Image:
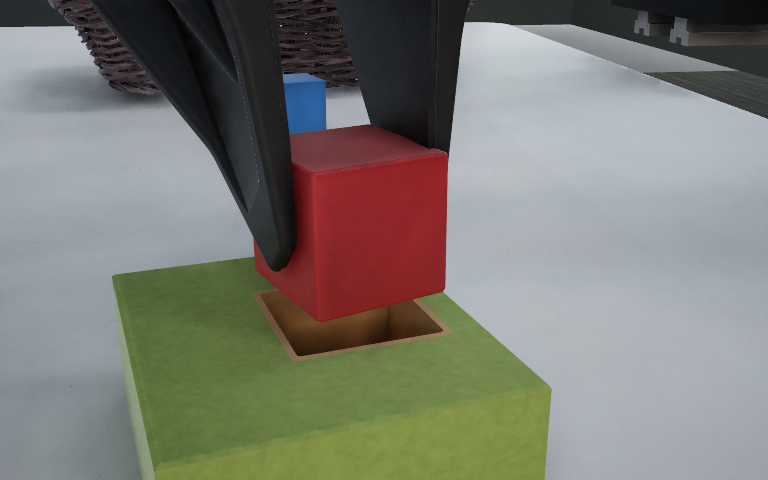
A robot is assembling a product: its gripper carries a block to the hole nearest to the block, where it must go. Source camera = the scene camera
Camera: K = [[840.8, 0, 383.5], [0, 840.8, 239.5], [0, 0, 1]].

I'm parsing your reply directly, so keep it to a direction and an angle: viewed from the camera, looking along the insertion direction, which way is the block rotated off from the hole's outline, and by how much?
counterclockwise 9.6°
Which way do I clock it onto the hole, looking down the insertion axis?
Clockwise
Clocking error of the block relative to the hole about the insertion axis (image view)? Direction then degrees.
CCW 9.6 deg
